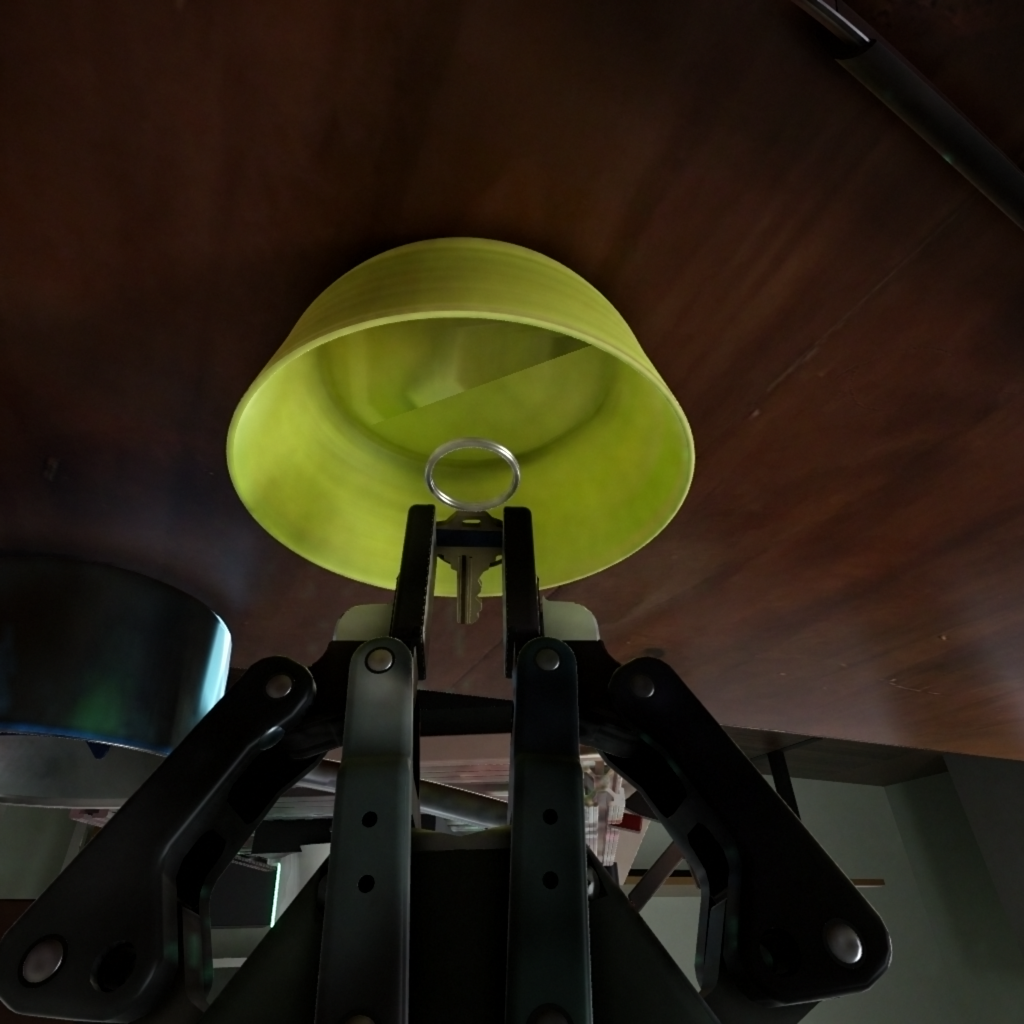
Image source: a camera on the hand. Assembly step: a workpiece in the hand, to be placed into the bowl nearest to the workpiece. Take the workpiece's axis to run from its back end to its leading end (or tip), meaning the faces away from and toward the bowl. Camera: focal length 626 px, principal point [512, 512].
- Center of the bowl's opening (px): [466, 495]
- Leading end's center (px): [473, 507]
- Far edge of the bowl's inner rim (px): [465, 595]
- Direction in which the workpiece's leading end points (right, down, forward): [-0.03, -0.72, 0.69]
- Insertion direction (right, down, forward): [-0.03, -0.82, 0.57]
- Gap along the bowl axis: 8.4 mm
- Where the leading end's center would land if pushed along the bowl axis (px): [473, 481]
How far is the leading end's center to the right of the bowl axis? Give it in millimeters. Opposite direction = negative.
+1.9
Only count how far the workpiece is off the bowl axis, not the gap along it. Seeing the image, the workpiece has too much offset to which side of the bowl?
The right
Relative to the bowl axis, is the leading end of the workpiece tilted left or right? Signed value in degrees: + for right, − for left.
+1
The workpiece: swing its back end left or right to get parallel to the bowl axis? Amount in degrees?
1° right
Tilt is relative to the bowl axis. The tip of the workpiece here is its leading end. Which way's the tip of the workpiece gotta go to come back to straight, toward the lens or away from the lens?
Toward
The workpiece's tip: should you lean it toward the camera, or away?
toward
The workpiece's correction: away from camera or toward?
Away from the camera.
